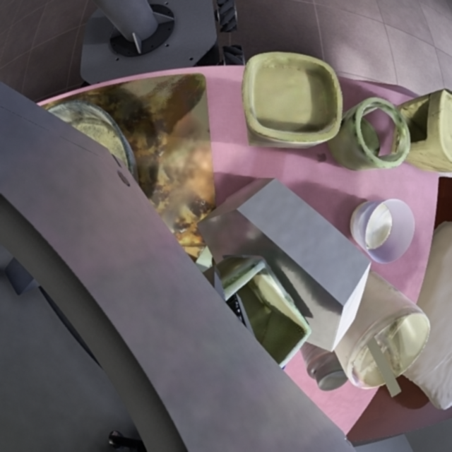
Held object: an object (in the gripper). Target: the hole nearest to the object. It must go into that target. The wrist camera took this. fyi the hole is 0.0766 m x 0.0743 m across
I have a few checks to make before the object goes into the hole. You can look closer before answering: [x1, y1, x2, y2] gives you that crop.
[140, 170, 360, 390]
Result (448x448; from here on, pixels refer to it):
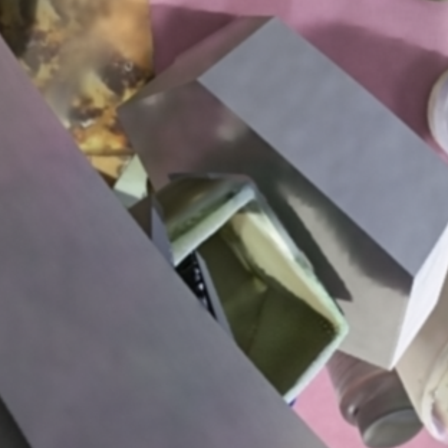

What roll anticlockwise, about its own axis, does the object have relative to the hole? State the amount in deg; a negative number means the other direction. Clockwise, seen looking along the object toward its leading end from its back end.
+3

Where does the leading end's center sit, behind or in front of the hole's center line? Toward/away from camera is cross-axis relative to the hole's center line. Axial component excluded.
in front

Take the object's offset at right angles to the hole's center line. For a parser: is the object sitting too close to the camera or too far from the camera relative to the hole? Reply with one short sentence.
It is too close to the camera.

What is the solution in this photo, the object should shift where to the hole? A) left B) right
A

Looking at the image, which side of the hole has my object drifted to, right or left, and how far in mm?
Right, 4.1 mm

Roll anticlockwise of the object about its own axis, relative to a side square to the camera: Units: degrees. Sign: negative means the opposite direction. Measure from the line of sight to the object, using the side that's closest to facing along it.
-27

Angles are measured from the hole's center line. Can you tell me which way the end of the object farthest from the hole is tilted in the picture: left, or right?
Left

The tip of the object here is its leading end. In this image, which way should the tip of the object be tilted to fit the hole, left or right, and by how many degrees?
Left, 3 degrees

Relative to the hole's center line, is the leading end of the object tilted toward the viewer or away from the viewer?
toward

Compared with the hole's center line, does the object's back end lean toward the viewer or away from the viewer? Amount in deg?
2 degrees away
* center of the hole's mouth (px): (249, 242)
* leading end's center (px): (258, 247)
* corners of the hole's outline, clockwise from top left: (162, 170), (249, 174), (348, 320), (248, 283)
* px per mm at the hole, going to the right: 2.3
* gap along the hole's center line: 5.7 mm
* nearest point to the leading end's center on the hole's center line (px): (240, 251)
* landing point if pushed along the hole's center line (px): (268, 236)
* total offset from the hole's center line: 21.2 mm
